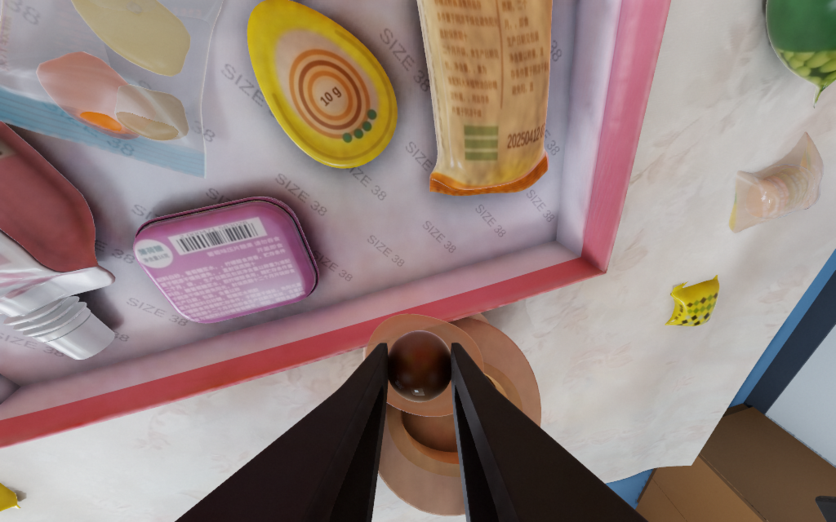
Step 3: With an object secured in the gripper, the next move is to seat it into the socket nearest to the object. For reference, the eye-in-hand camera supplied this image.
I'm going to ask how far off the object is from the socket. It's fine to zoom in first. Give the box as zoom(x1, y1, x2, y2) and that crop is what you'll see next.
zoom(190, 142, 570, 522)
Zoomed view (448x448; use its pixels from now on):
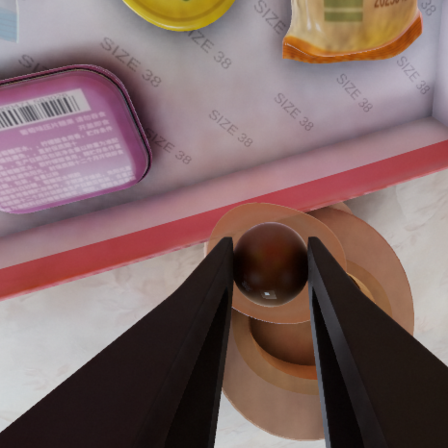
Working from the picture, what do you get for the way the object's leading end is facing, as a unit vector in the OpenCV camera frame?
[0.02, 0.29, 0.96]
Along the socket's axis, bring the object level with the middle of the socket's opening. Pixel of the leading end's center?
(270, 253)
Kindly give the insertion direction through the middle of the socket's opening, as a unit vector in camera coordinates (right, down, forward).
[-0.17, 0.18, 0.97]
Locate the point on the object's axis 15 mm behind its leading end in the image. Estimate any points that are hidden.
(275, 260)
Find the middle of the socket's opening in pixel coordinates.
(315, 316)
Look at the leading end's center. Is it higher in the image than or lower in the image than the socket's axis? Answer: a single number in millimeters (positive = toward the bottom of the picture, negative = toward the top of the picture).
-23.6
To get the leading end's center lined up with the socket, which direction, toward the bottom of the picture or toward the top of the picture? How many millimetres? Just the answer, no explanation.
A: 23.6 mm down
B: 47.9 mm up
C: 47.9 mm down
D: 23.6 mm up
A
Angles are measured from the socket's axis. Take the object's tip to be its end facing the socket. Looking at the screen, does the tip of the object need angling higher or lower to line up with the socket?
Higher
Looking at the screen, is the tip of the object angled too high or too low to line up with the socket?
Too low
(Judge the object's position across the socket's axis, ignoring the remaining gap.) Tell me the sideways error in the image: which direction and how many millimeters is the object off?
Left, 17.5 mm
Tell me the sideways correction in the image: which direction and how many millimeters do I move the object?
Right, 17.5 mm
